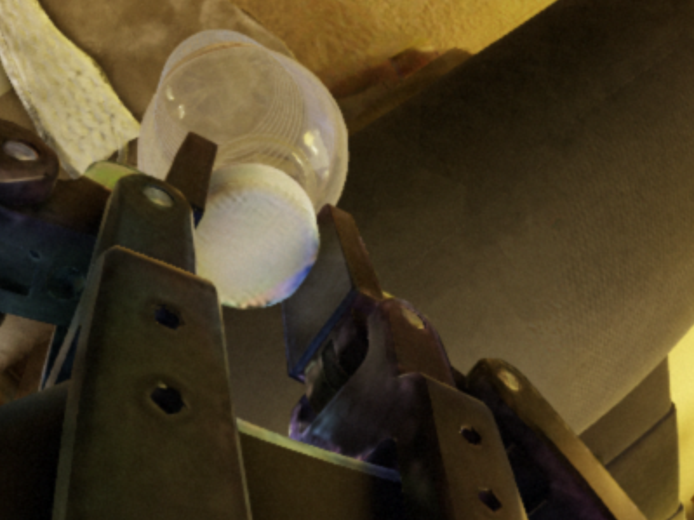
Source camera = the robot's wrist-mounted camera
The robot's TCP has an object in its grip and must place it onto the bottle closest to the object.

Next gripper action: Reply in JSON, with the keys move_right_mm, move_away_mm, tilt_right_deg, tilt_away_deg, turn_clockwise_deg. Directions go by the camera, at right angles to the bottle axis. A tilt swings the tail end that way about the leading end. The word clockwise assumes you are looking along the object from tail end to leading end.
{"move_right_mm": 4.9, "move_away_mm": 1.7, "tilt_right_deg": 6, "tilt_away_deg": 1, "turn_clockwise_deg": 0}

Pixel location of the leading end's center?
(247, 227)

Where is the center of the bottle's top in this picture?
(264, 210)

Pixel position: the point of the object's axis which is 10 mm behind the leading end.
(247, 249)

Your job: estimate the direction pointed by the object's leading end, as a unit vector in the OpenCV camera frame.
[-0.05, -0.38, 0.92]

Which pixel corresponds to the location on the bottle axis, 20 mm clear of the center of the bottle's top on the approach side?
(279, 248)

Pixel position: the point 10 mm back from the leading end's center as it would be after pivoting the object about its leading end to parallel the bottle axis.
(252, 248)

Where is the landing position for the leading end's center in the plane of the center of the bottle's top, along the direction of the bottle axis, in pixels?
(242, 210)
